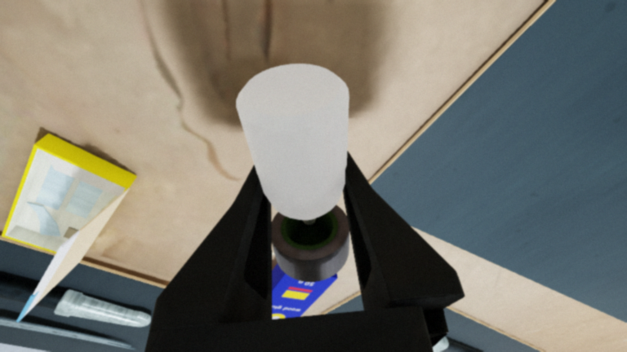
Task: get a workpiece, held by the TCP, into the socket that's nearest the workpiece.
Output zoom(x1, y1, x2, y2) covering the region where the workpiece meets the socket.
zoom(180, 100, 390, 310)
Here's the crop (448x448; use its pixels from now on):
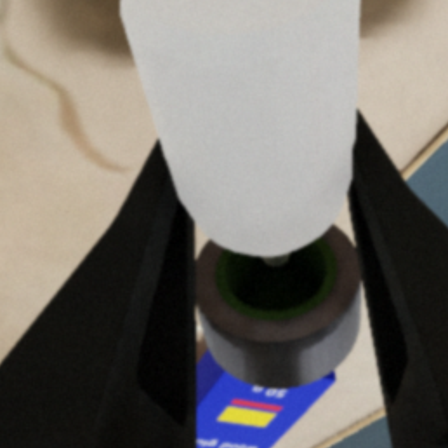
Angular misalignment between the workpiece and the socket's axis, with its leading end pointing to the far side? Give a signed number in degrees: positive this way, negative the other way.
7
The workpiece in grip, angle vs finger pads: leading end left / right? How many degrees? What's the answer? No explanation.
1° left
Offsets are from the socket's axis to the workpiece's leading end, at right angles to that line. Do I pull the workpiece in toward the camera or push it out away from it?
Pull it in toward the camera, 4.2 mm.
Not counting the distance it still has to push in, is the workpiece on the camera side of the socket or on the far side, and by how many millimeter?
On the far side, 4.2 mm.
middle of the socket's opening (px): (275, 268)
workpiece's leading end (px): (275, 254)
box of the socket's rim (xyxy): [225, 231, 326, 311]
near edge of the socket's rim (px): (280, 310)
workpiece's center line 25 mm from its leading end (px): (267, 194)
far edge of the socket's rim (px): (271, 231)
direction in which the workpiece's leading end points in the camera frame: [0.06, 0.67, 0.74]
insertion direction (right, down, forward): [0.07, 0.76, 0.65]
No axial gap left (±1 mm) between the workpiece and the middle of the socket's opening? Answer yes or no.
yes
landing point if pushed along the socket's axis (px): (276, 256)
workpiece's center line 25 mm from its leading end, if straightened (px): (267, 184)
